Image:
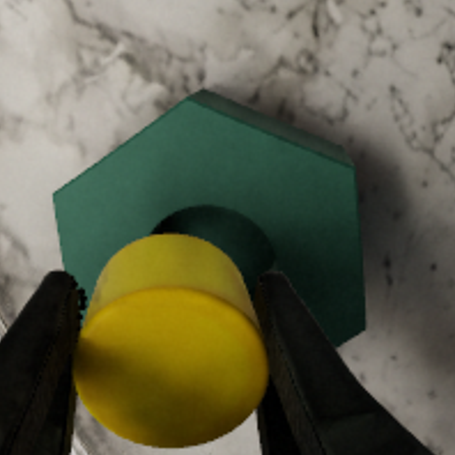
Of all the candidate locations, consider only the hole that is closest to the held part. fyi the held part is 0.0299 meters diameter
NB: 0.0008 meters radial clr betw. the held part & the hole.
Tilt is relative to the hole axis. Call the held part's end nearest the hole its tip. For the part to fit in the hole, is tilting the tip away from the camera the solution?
No

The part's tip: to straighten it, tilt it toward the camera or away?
Toward, by 5°.

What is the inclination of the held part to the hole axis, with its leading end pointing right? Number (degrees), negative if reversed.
-9

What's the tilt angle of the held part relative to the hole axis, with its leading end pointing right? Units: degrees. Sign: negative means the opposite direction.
-9

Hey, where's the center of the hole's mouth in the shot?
(207, 269)

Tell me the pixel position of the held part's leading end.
(170, 301)

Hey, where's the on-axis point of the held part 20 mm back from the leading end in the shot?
(171, 345)

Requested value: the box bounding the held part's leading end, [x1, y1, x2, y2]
[95, 232, 245, 364]

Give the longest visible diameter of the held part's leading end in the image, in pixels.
151 px

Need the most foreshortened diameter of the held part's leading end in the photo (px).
132 px

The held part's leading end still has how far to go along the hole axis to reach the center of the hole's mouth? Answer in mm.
20.1 mm

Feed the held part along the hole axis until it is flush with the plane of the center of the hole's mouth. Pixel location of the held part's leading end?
(186, 266)

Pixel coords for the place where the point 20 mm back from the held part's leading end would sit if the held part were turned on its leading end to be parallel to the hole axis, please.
(148, 348)
